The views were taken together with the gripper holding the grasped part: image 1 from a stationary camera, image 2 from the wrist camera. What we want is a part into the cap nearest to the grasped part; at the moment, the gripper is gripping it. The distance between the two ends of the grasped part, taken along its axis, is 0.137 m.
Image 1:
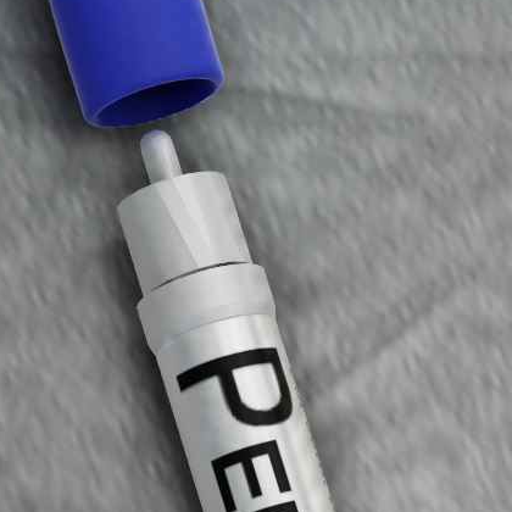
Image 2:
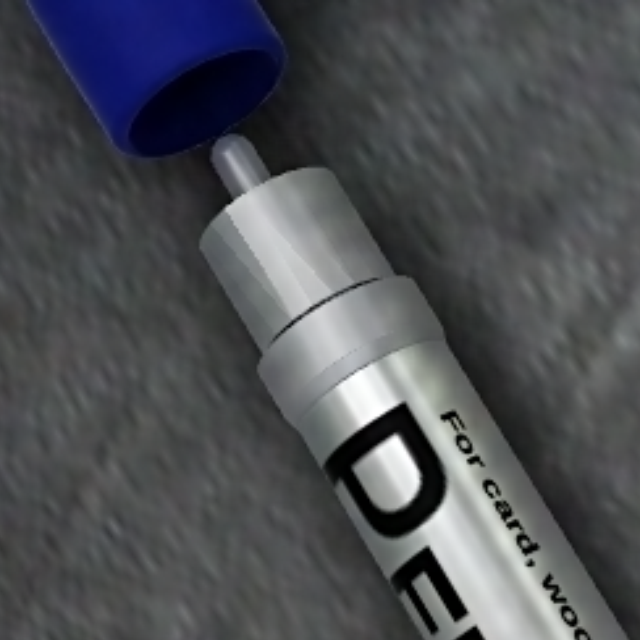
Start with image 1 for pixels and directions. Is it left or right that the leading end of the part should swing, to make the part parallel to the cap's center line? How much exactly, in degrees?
0°
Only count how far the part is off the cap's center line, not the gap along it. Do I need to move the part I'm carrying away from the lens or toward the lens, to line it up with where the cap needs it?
I need to move it toward the lens.
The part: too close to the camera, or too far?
Too far
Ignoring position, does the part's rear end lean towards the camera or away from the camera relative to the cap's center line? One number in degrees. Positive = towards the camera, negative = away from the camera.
1
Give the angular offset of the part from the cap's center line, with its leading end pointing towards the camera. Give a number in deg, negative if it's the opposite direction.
-1
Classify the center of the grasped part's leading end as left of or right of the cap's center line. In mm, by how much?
left, 1.3 mm
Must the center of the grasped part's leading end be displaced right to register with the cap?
yes
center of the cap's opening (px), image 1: [155, 102]
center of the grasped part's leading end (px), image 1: [152, 131]
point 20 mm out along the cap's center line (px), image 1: [205, 266]
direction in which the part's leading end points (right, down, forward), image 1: [-0.29, -0.92, 0.25]
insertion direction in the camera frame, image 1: [-0.28, -0.93, 0.23]
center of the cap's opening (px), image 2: [204, 103]
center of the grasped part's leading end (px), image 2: [222, 138]
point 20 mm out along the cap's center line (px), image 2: [325, 299]
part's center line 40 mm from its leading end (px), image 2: [464, 537]
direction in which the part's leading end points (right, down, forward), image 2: [-0.52, -0.84, 0.16]
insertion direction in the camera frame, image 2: [-0.53, -0.84, 0.14]
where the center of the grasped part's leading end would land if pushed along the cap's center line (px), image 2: [206, 111]
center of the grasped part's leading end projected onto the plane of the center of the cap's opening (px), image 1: [145, 108]
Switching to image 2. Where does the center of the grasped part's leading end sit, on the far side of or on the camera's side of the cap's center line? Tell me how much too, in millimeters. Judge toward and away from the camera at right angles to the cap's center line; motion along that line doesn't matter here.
far side, 1.6 mm
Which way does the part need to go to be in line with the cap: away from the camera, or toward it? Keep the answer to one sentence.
It needs to go toward the camera.
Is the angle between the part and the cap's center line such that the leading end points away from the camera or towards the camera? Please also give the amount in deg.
away, 1°
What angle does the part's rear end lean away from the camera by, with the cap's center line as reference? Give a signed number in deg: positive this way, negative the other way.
-1
